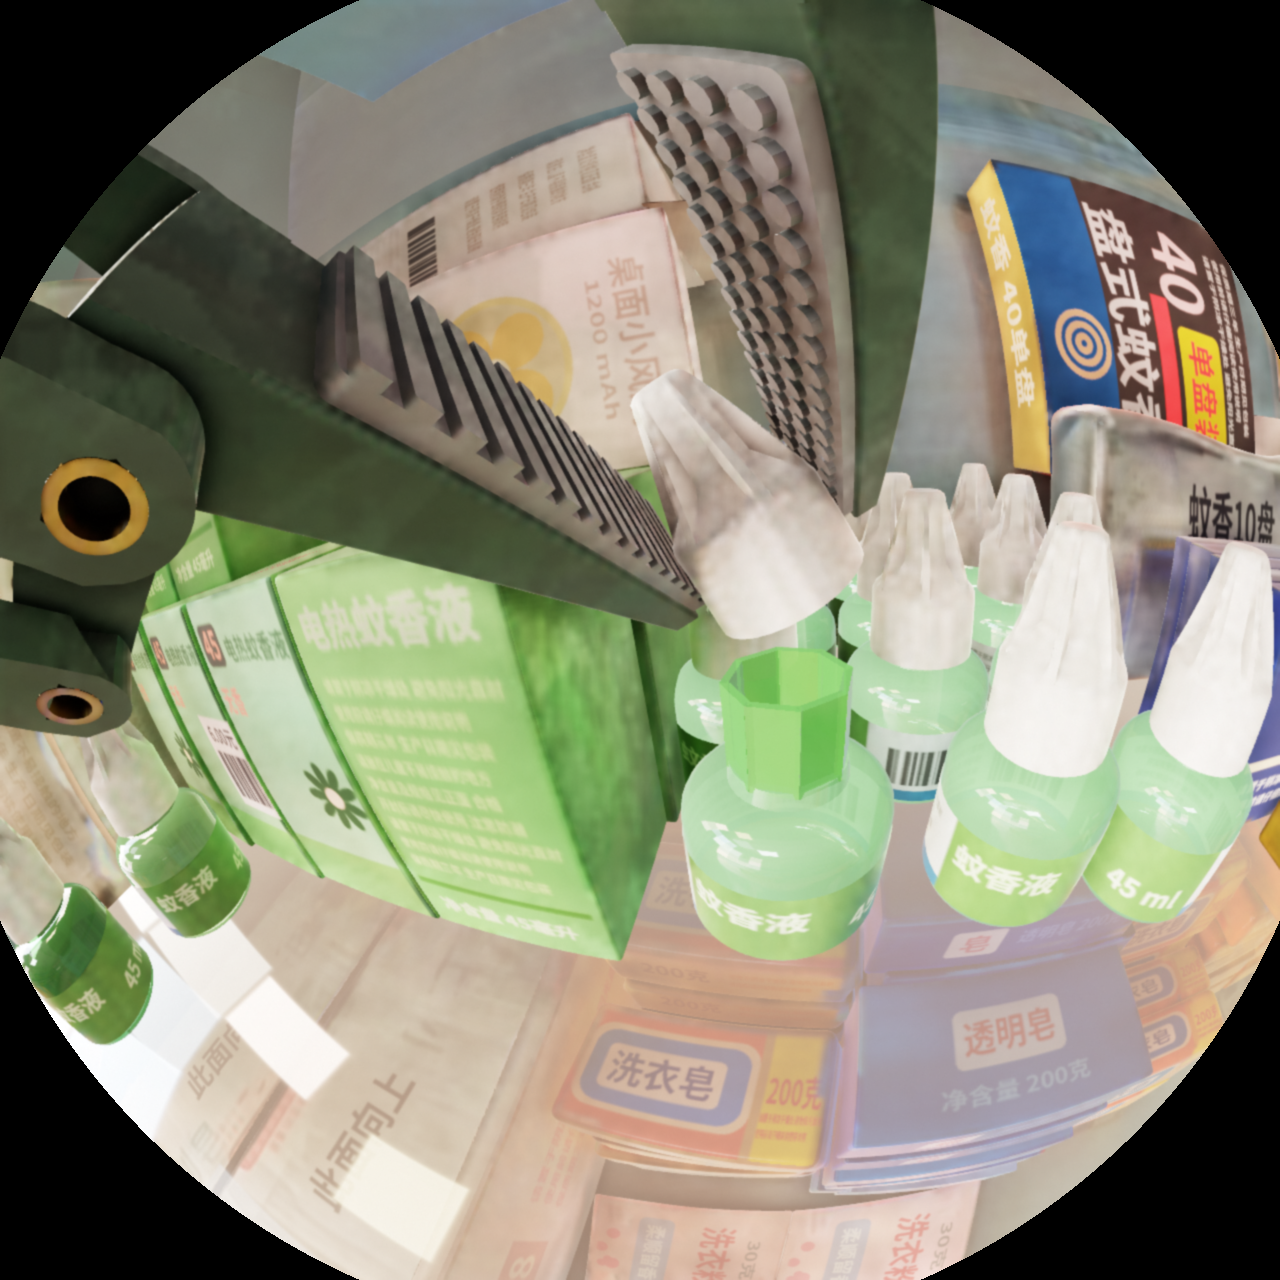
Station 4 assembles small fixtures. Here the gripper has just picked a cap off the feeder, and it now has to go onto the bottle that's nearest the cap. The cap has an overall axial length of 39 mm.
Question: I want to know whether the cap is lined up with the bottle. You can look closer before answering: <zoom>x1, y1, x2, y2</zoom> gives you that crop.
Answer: <zoom>450, 190, 1030, 770</zoom>
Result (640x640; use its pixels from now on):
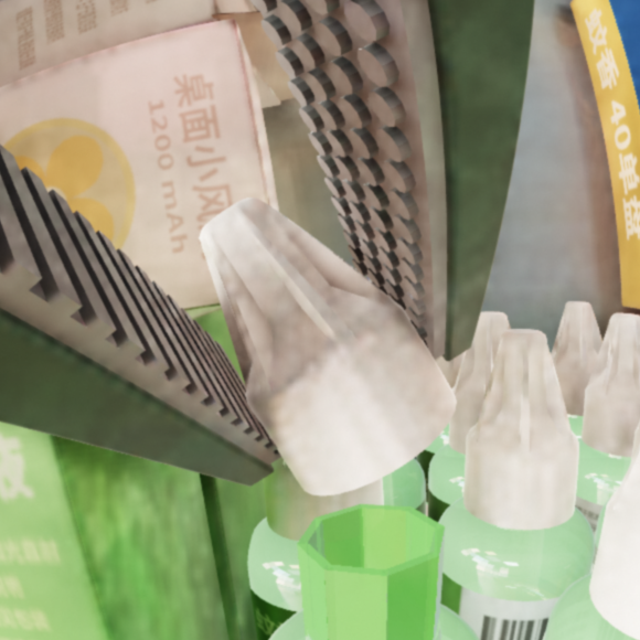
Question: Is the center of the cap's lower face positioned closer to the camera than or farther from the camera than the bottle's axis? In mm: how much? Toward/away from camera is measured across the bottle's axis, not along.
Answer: Farther, 9.6 mm
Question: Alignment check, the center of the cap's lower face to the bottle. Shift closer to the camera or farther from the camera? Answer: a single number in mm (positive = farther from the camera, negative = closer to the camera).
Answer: -9.6
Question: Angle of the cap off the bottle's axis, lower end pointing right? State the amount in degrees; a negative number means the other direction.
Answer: 26
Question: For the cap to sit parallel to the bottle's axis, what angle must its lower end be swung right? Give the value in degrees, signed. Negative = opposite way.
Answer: -26
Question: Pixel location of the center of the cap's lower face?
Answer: (376, 438)
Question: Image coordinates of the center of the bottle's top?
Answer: (372, 535)
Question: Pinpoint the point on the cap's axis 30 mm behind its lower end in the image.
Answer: (263, 266)
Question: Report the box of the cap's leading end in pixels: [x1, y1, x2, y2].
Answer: [301, 388, 456, 497]
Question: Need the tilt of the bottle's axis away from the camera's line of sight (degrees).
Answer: 62°
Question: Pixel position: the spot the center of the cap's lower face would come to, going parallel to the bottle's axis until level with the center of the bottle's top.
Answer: (379, 506)
